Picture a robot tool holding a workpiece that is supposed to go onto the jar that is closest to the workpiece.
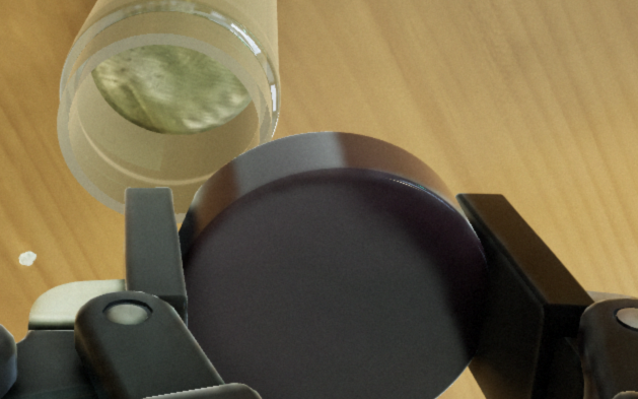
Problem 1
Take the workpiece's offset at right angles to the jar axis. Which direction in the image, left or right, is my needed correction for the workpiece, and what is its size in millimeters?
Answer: Left, 25.5 mm
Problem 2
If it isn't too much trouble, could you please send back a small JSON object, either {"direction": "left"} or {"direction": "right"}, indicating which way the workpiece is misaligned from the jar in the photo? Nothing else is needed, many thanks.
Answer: {"direction": "right"}
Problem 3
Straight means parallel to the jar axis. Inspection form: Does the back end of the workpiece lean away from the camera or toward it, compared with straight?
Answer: The back end leans 3° toward the camera.
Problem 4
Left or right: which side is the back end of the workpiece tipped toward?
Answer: Right
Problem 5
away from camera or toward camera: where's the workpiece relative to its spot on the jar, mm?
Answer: away from camera, 1.8 mm
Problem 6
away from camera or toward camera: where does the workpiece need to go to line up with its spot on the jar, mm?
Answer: toward camera, 1.8 mm
